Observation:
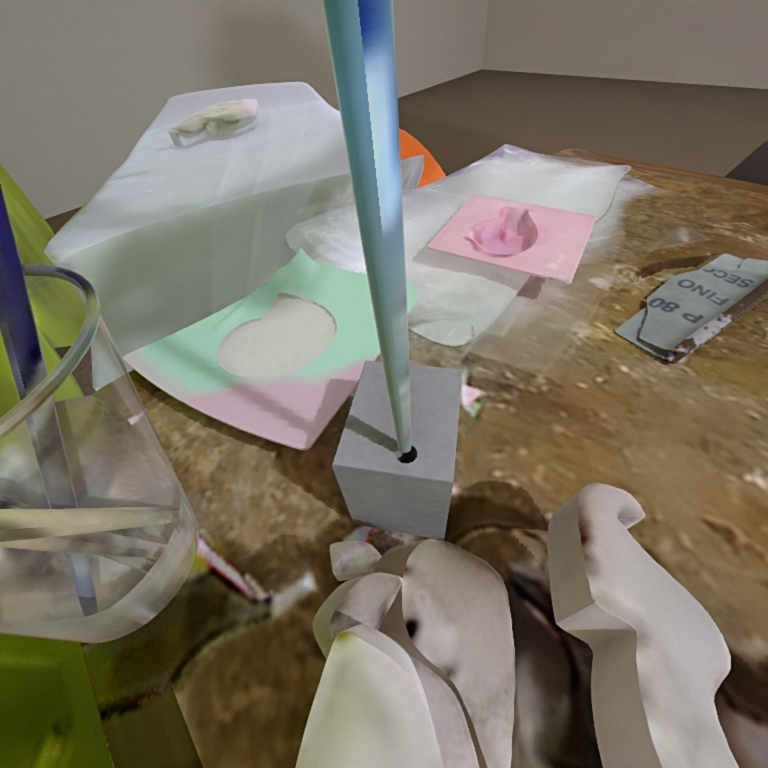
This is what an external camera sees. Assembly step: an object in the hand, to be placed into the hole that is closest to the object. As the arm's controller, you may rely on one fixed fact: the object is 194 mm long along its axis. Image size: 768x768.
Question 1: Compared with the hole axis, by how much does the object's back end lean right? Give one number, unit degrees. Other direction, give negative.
-1
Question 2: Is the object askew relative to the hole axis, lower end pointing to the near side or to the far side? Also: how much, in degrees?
1° to the near side
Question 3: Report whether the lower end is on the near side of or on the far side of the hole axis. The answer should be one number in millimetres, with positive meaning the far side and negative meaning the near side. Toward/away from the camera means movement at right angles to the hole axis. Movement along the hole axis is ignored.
0.5
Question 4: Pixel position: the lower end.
(404, 447)
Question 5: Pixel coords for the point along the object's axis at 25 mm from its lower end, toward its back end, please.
(399, 387)
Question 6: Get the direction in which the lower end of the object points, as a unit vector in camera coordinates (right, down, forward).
[0.09, 0.66, 0.75]
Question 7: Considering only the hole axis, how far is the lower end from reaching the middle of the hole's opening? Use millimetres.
2.4 mm
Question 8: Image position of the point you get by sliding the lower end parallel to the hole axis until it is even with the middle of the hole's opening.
(405, 451)
